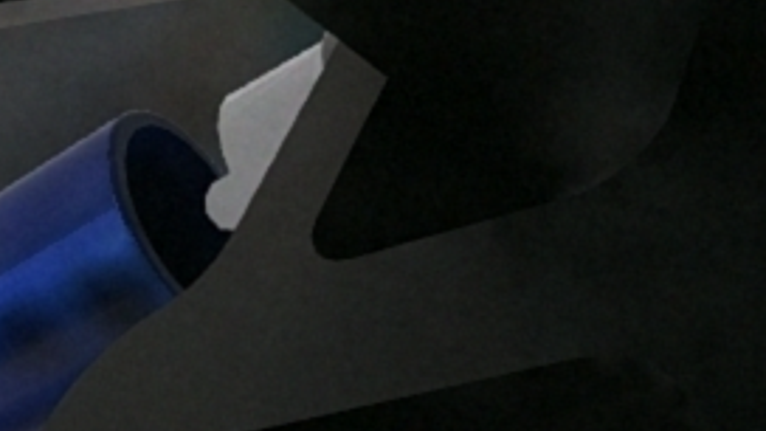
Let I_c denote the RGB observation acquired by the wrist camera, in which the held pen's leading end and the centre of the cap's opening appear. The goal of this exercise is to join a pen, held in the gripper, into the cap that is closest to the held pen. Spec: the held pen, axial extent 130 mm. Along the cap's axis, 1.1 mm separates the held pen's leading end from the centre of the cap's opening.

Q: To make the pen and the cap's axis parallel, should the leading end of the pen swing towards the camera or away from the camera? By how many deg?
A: 0 degrees
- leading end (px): (211, 215)
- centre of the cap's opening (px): (191, 218)
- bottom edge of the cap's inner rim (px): (243, 312)
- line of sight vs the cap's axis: 64 degrees
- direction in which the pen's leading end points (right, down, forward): [-0.81, 0.50, 0.31]
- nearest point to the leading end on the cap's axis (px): (204, 211)
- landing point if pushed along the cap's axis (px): (198, 222)
